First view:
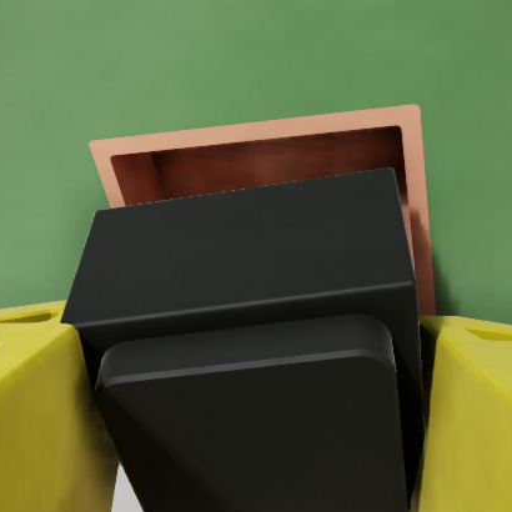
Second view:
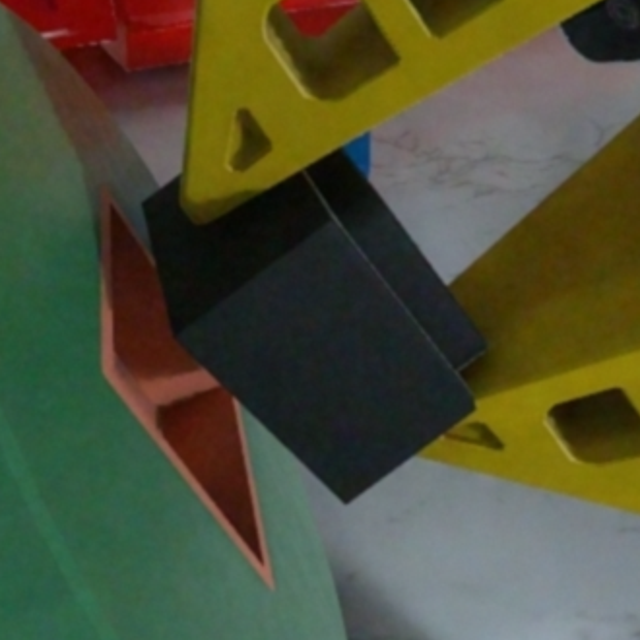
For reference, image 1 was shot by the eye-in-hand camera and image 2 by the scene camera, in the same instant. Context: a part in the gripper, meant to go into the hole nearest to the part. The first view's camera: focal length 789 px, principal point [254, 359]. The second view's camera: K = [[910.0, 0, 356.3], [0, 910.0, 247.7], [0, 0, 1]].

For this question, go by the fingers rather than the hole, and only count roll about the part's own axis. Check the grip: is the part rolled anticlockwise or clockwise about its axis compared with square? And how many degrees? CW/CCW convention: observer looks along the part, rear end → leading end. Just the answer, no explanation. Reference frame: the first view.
10 deg anticlockwise

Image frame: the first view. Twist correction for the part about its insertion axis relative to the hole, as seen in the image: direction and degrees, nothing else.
counterclockwise 2°

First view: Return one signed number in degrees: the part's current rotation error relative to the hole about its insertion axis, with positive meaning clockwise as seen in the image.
2

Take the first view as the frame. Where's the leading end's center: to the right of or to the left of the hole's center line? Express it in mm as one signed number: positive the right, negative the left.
0.4
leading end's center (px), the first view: [265, 305]
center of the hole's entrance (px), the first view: [274, 270]
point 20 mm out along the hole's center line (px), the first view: [236, 374]
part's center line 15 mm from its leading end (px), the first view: [263, 398]
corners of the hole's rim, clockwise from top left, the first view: [108, 155], [401, 124], [424, 373], [182, 376]
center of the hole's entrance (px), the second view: [184, 377]
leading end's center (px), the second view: [238, 348]
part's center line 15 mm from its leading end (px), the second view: [340, 272]
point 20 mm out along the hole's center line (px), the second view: [336, 305]
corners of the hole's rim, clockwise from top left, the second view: [109, 200], [229, 380], [265, 569], [113, 373]
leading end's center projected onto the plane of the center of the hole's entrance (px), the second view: [182, 374]
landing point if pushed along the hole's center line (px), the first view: [278, 271]
